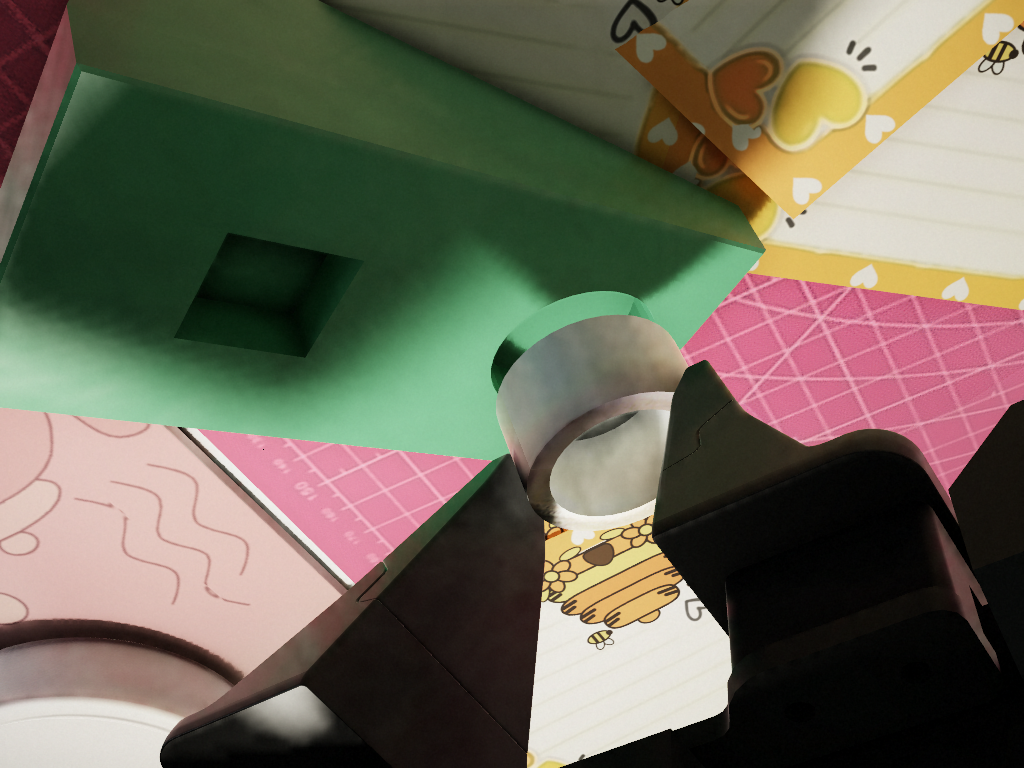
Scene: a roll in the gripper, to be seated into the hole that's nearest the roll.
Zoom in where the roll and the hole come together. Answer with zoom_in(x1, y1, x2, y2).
zoom_in(340, 110, 790, 560)
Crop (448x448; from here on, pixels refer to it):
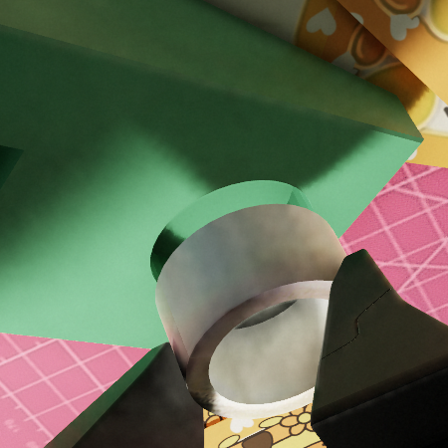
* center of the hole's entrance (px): [232, 242]
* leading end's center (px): [247, 276]
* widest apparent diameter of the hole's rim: 173 px
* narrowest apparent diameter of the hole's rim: 103 px
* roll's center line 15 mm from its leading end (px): [276, 337]
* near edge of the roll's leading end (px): [220, 216]
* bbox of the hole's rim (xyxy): [150, 180, 313, 298]
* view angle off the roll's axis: 50 deg
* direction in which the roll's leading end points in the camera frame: [-0.28, -0.69, 0.66]
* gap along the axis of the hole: 22.6 mm
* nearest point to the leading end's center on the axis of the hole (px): [272, 328]
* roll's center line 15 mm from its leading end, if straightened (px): [277, 341]
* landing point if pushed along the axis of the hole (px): [206, 188]
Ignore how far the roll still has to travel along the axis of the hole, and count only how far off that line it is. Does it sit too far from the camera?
No.
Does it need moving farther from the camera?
Yes.
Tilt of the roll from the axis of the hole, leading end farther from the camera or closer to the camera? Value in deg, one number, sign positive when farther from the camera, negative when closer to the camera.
5
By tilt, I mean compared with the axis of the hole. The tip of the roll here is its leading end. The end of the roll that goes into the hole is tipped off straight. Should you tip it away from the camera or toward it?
toward
